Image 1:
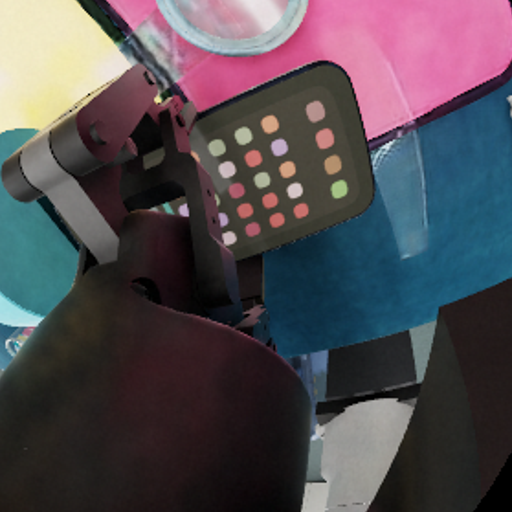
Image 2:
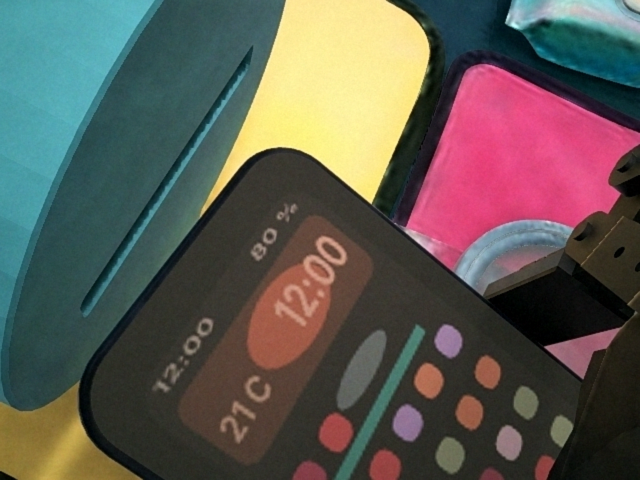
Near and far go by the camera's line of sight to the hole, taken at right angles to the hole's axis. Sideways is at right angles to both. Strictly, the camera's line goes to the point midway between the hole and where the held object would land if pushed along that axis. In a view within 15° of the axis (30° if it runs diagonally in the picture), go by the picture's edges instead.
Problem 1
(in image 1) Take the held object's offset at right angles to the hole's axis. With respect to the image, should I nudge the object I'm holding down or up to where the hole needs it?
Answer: up
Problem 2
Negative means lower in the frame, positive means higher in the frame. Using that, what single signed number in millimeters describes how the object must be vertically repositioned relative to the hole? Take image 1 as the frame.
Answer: +25.9 mm
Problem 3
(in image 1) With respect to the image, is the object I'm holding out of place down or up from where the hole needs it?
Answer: down
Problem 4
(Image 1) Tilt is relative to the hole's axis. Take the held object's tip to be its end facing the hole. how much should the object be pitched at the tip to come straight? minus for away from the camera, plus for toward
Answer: -14°
